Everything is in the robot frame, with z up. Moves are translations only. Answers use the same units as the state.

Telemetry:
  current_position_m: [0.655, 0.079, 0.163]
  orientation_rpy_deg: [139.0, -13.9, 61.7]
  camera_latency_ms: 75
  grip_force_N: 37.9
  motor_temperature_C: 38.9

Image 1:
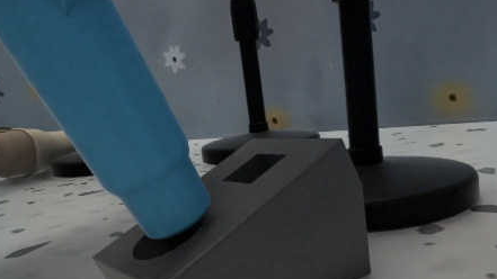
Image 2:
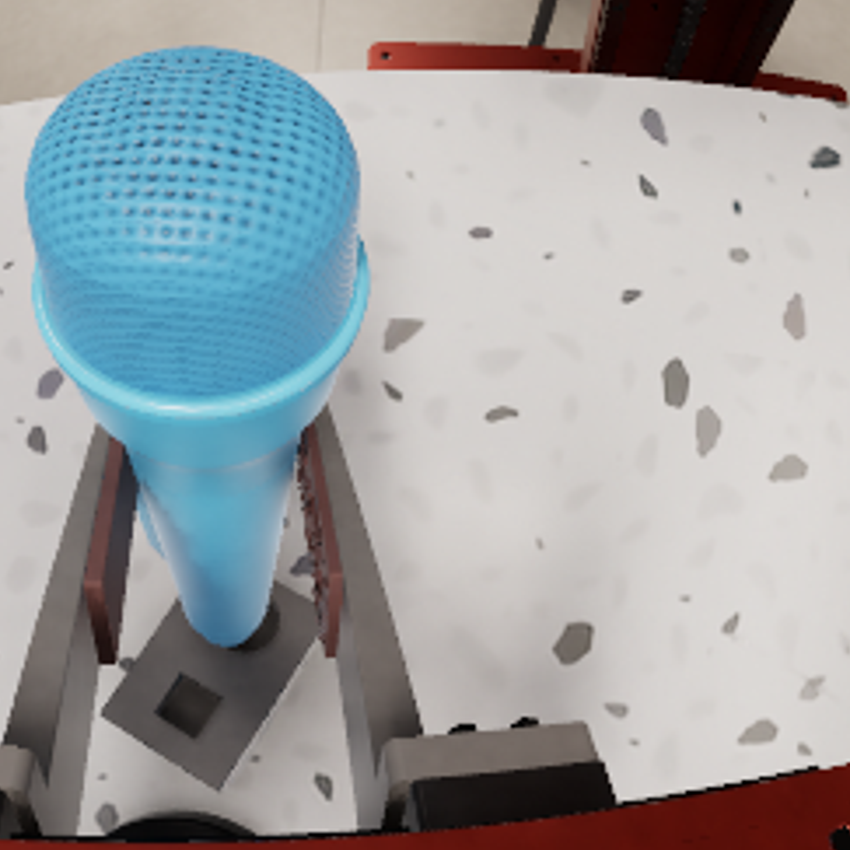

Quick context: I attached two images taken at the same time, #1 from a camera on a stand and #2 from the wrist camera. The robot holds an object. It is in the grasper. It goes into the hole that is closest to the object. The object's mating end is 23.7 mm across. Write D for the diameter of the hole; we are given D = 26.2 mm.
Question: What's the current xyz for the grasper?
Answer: [0.655, 0.079, 0.163]
